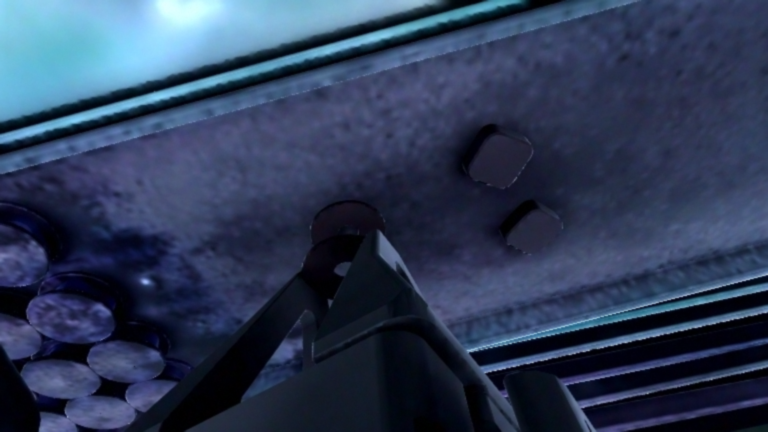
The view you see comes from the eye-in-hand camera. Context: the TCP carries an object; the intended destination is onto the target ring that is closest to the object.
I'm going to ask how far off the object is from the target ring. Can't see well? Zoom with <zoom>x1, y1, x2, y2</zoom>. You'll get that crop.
<zoom>250, 120, 450, 320</zoom>
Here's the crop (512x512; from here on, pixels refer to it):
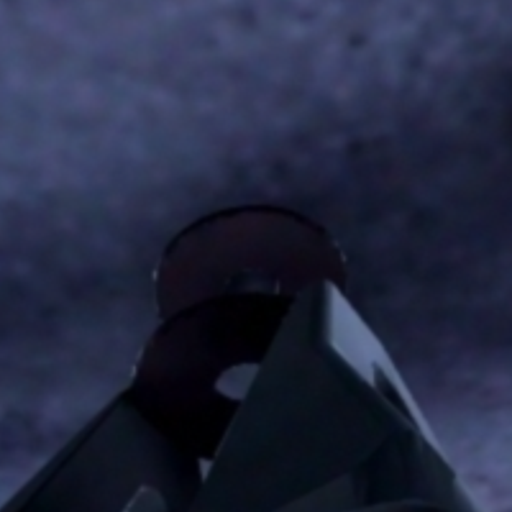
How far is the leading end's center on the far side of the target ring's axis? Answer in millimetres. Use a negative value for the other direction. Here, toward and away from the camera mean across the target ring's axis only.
-5.1
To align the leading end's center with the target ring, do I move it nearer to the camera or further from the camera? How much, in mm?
5.1 mm further
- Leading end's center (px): (245, 376)
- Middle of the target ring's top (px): (251, 291)
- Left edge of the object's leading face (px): (133, 389)
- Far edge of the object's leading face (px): (254, 452)
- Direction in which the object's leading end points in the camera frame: [-0.13, -0.61, 0.78]
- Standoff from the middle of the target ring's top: 23.1 mm
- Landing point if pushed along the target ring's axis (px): (233, 267)
